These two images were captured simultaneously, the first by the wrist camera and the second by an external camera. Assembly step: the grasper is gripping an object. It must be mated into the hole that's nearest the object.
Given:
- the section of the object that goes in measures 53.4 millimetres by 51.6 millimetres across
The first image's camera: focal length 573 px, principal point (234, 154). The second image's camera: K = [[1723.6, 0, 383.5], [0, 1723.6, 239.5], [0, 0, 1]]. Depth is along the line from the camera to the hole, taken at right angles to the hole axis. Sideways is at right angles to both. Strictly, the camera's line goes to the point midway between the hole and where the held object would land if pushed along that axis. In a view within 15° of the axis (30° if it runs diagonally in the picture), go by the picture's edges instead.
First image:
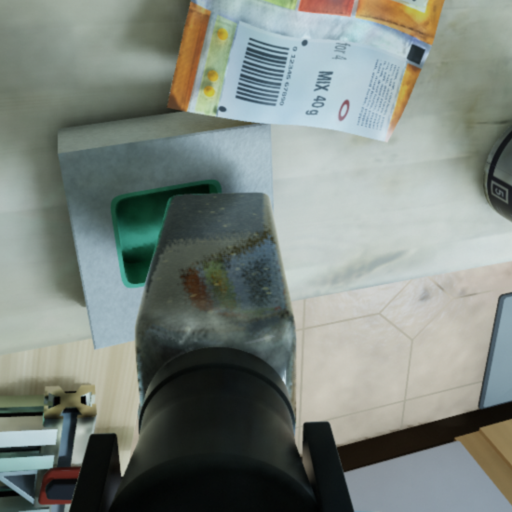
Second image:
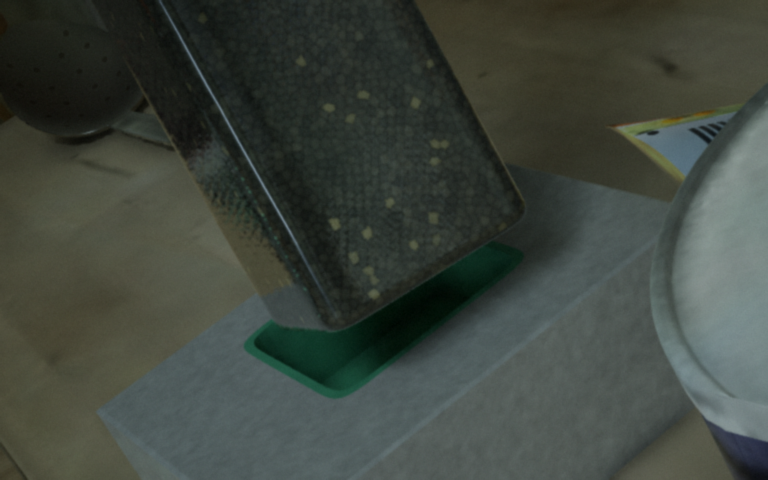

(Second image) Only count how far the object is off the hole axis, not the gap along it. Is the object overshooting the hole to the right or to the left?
right

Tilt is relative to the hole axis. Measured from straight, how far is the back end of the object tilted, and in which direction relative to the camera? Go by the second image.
16°, away from the camera

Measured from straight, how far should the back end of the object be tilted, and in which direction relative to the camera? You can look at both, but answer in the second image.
16°, toward the camera

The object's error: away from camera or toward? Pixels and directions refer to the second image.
Toward the camera.

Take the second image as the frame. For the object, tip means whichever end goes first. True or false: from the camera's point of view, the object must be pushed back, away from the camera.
True
